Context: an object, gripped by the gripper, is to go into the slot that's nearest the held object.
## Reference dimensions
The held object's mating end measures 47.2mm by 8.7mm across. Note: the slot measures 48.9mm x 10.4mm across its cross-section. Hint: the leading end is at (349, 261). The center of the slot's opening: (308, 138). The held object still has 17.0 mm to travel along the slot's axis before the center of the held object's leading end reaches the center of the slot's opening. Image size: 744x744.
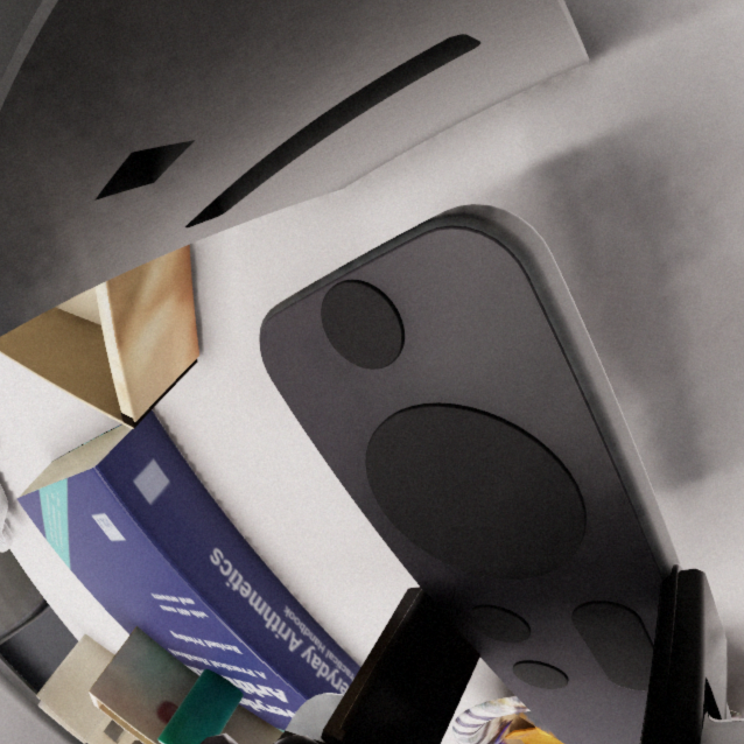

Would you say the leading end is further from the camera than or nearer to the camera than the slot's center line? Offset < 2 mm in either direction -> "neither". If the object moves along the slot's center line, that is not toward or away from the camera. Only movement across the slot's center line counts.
neither
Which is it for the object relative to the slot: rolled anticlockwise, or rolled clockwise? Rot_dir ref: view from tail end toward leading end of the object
anticlockwise
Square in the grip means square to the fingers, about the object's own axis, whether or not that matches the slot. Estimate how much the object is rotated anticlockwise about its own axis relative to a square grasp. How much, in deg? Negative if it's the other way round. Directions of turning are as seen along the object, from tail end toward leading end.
1.9
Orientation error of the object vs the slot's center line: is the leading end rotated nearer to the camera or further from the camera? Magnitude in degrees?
0.6° further
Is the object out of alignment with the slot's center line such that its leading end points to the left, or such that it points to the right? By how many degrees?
1.0° left
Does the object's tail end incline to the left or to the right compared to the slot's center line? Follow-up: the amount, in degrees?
1.0° right
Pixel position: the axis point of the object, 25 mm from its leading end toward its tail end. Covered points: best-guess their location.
(440, 419)
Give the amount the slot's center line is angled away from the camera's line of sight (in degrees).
76.6
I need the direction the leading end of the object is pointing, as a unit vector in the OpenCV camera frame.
[-0.45, -0.84, -0.31]
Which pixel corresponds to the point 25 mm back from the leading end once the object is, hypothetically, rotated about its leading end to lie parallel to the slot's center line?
(437, 420)
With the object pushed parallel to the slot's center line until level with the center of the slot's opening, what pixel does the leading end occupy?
(290, 147)
